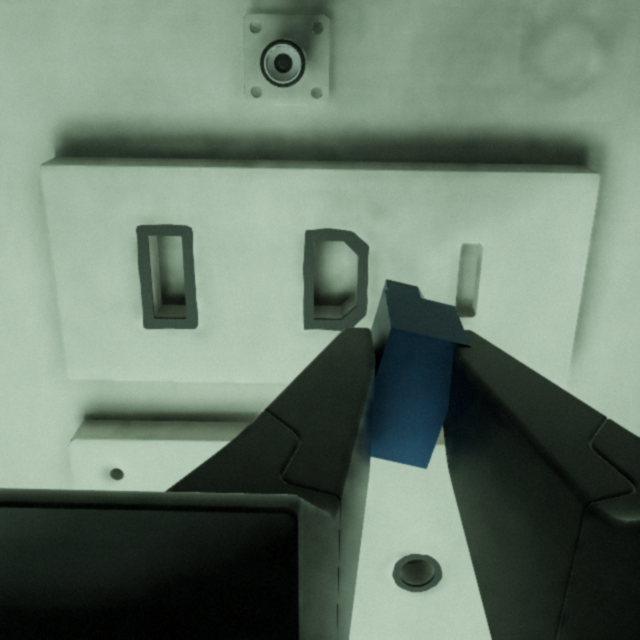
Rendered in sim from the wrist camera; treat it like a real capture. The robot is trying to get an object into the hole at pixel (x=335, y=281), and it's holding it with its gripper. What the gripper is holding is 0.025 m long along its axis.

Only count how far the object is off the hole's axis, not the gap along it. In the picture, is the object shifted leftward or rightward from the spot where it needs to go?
It's shifted rightward.
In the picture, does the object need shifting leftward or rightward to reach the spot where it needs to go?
It needs shifting leftward.
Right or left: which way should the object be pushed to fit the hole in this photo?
It should be pushed to the left.
